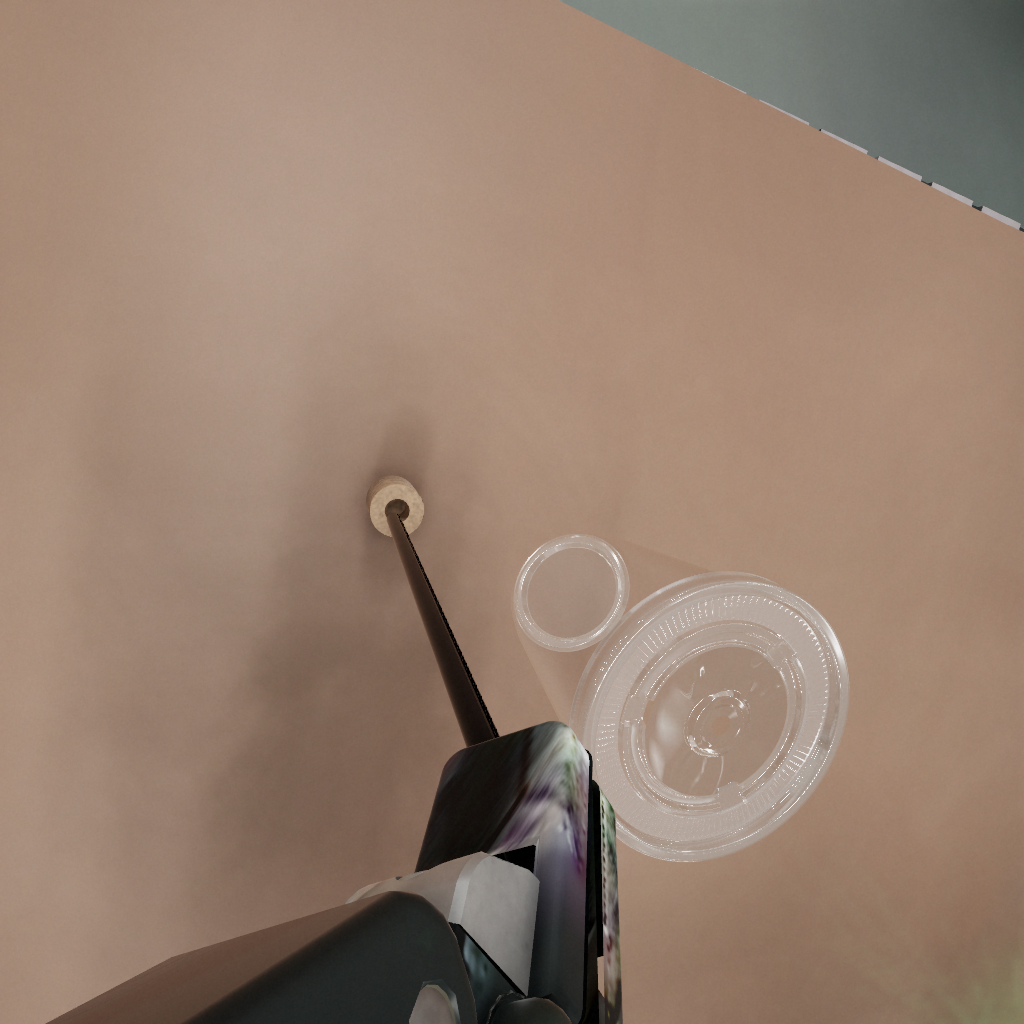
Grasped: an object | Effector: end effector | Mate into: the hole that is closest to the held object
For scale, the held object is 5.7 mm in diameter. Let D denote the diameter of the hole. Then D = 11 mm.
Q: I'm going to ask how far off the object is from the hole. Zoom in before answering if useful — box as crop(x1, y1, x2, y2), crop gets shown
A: crop(350, 460, 450, 560)
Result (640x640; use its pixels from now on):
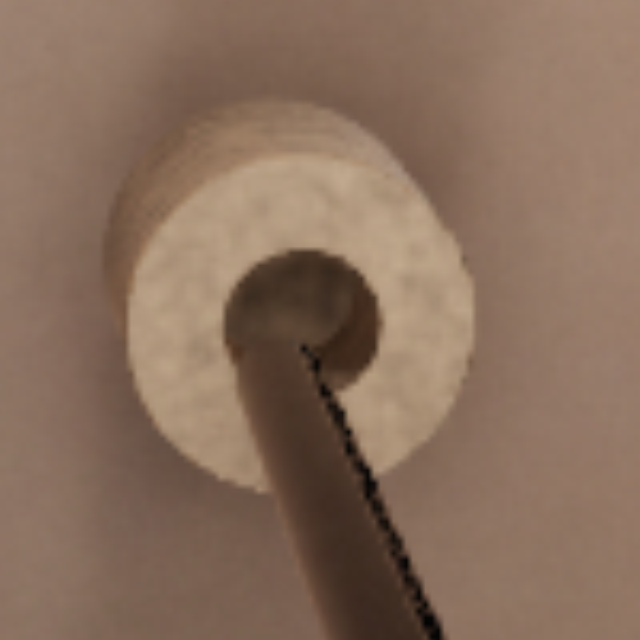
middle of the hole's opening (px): (302, 326)
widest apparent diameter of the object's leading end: 90 px
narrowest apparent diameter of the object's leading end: 86 px
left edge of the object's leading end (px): (234, 382)
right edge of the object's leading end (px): (325, 377)
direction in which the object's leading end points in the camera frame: [-0.26, -0.21, 0.94]

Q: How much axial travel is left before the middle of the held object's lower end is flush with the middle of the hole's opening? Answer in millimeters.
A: Unclear when looking along the axis: roughly 14 to 44 mm. A side view would settle it.
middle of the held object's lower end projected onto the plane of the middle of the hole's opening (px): (248, 311)

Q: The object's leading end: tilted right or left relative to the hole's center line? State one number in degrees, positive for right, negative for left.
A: 0

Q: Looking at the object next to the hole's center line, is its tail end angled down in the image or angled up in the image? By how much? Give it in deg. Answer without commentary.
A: 1 degree down

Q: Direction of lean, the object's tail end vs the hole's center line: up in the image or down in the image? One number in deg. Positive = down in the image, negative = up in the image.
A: +1
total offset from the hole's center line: 3.9 mm
